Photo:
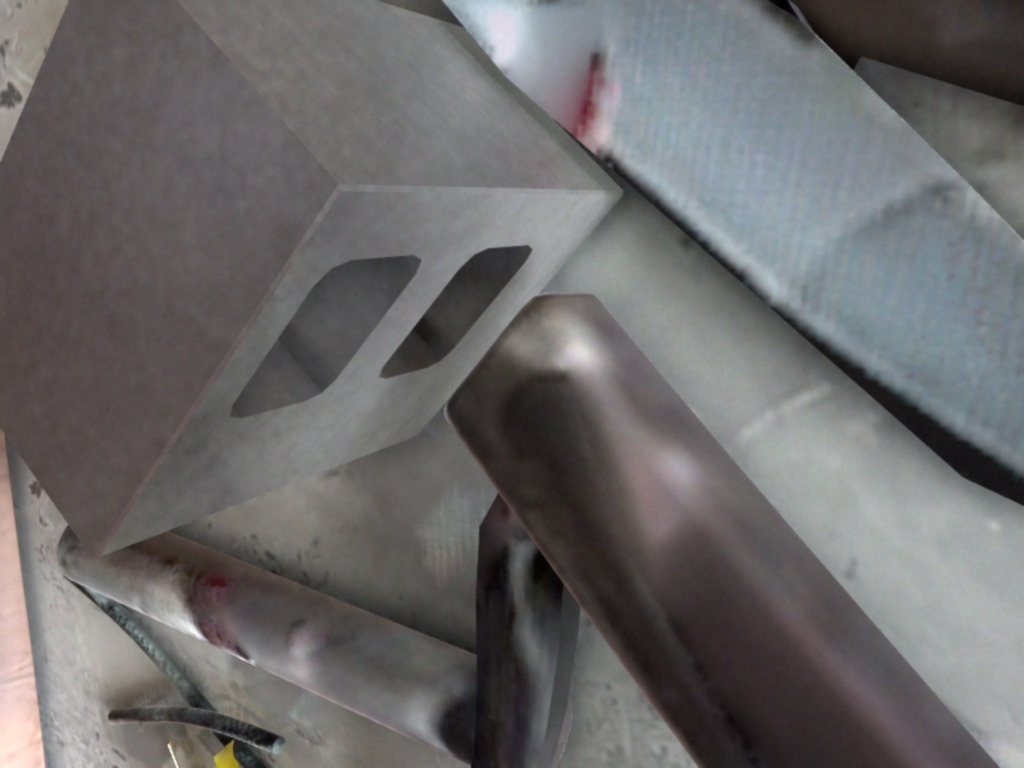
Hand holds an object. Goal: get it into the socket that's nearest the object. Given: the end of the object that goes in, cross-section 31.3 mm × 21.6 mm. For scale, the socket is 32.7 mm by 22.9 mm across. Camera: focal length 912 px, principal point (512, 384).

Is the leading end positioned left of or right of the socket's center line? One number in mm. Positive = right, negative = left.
3.5

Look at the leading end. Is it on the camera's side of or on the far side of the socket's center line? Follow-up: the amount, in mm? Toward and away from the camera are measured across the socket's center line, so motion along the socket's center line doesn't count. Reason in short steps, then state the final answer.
Leading end at (515, 349), socket at (456, 312)
Gap along the axis ≈ 12.8 mm
Pushed straight in, it lands at (468, 296)
Its miss has a component of 3.8 px towards the camera
Scale that way ≈ 1.79 px/mm
Offset = 3.8 / 1.79 = 2.1 mm
=> camera's side, 2.1 mm

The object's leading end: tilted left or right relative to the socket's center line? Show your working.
Leading end at (515, 349)
50 mm back along its center line: (703, 581)
If it were straight, that would be at (714, 572)
The difference has a component of 13.5 px left
At about 6.31 px/mm, that's 13.5 / 6.31 = 2.1 mm
Its tail end leans asin(2.1 / 50) = 2° that way, so its leading end points right
=> right

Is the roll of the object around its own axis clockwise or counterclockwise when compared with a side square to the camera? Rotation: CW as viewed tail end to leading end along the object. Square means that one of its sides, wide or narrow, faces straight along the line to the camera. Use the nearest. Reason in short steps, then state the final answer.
Across its leading end, its midline runs from (468, 405) to (566, 287)
Square to the camera, that would run from (448, 403) to (581, 295)
So it's rolled about 28° counterclockwise
=> counterclockwise

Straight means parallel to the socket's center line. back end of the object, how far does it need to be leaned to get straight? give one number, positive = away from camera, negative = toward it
+7°

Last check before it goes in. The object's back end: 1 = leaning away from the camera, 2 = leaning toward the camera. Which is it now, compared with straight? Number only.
2

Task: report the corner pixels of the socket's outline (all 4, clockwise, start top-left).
(474, 249), (540, 243), (441, 363), (369, 383)

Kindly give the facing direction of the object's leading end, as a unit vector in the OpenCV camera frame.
[-0.59, -0.74, 0.34]

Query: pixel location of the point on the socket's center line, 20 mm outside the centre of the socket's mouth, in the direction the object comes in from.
(528, 394)

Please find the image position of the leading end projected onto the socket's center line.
(501, 364)

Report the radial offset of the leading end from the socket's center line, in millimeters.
4.1 mm
